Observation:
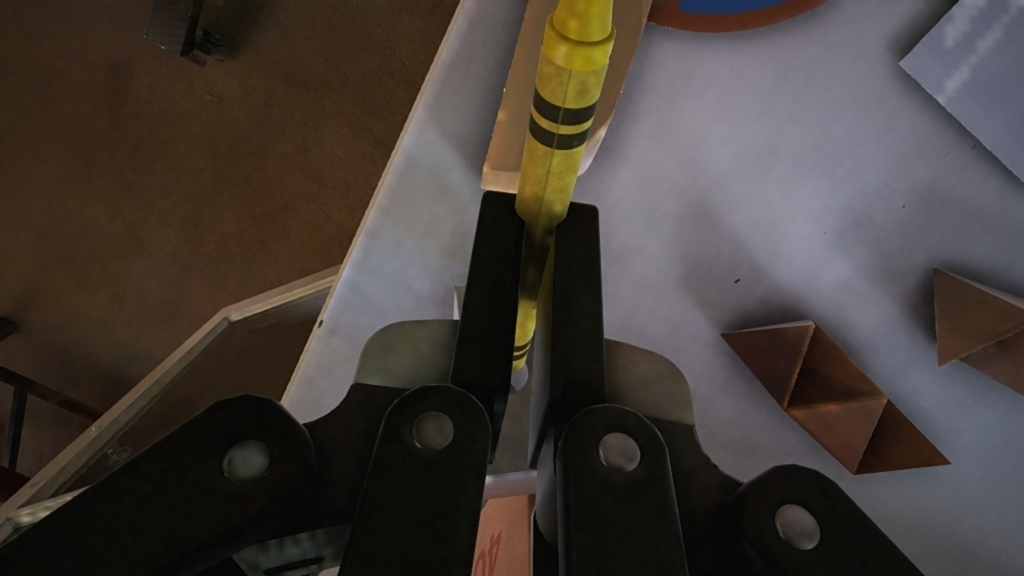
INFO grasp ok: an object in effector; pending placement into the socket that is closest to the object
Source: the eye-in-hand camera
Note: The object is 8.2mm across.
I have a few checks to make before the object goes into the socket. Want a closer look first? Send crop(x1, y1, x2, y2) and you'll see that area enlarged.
crop(440, 310, 580, 450)
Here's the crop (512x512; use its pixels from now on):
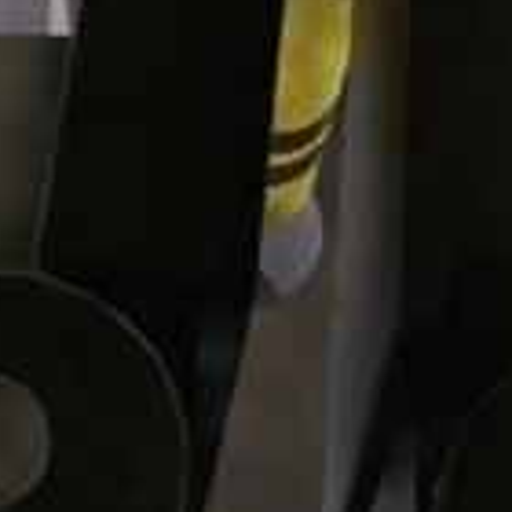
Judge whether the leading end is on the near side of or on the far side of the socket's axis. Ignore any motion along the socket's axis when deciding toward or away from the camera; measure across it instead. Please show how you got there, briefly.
Leading end at (248, 173), socket at (238, 226)
Gap along the axis ≈ 1.1 mm
Pushed straight in, it lands at (246, 180)
Its miss has a component of 46.9 px to the far side
Scale that way ≈ 14.89 px/mm
Offset = 46.9 / 14.89 = 3.1 mm
=> Far side
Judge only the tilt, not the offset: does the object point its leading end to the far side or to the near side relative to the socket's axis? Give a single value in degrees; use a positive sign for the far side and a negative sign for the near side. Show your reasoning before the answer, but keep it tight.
Leading end at (248, 173)
10 mm back along its center line: (265, 93)
If it were straight, that would be at (265, 105)
The difference has a component of 11.4 px to the far side
At about 15.48 px/mm, that's 11.4 / 15.48 = 0.7 mm
Its tail end leans asin(0.7 / 10) = 4° that way, so its leading end points to the near side
=> -4
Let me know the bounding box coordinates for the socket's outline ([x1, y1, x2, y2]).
[153, 149, 322, 307]
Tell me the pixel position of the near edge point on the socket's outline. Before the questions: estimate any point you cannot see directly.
(218, 305)
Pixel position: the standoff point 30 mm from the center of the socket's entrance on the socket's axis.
(295, 1)
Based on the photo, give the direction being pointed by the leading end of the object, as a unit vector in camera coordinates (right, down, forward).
[-0.11, 0.56, 0.82]
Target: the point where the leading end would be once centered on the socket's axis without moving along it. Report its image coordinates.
(240, 219)
